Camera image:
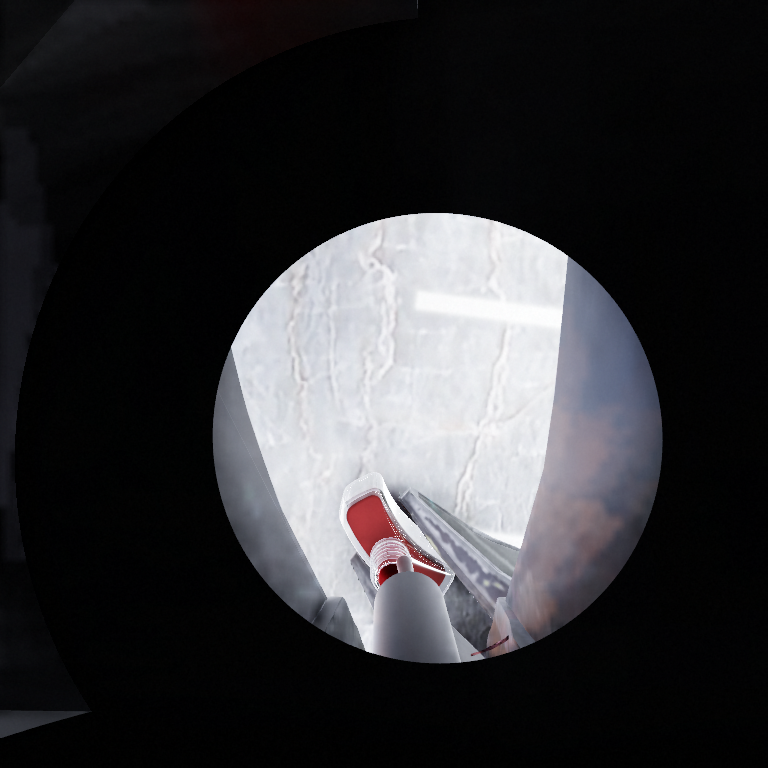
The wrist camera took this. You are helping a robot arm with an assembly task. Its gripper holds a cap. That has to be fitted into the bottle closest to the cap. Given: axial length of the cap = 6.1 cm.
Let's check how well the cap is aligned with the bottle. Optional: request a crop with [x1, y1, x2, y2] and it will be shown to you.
[340, 480, 460, 600]
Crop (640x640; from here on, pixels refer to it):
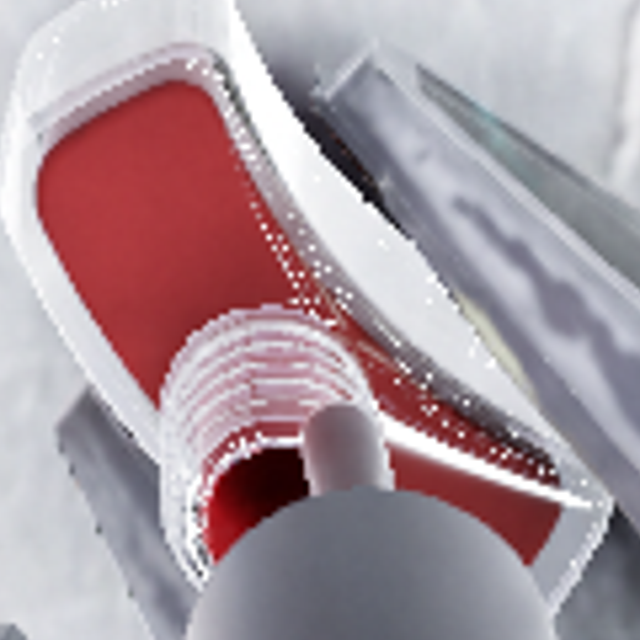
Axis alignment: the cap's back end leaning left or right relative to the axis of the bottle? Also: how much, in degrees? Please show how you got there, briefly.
Leading end at (339, 431)
20 mm back along its center line: (359, 614)
If it were straight, that would be at (358, 629)
The difference has a component of 2.1 px right
At about 23.87 px/mm, that's 2.1 / 23.87 = 0.1 mm
Its back end leans asin(0.1 / 20) = 0° that way
So: 0 degrees
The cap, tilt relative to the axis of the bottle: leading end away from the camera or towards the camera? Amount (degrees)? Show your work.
If it were straight, the cap would be seen about 23° from end-on
It's seen about 21° from end-on
Its back end leans 23 - 21 = 2° towards the camera, so its leading end points away from the camera
So: away, 2 degrees
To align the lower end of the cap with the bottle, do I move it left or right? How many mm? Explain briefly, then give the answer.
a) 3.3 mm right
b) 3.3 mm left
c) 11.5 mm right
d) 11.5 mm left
Leading end at (339, 431), bottle at (279, 521)
Gap along the axis ≈ 1.2 mm
Pushed straight in, it lands at (338, 421)
Its miss has a component of 65.9 px right
Scale that way ≈ 19.98 px/mm
Offset = 65.9 / 19.98 = 3.3 mm
So: b
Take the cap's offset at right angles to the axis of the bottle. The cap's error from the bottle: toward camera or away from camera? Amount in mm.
Toward camera, 4.9 mm.
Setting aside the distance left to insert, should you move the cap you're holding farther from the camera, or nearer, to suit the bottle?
Farther
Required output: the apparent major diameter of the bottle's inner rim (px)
147 px
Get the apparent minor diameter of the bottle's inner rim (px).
141 px
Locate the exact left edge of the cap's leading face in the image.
(300, 433)
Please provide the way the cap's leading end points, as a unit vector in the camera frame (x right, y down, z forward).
[0.00, -0.02, 1.00]
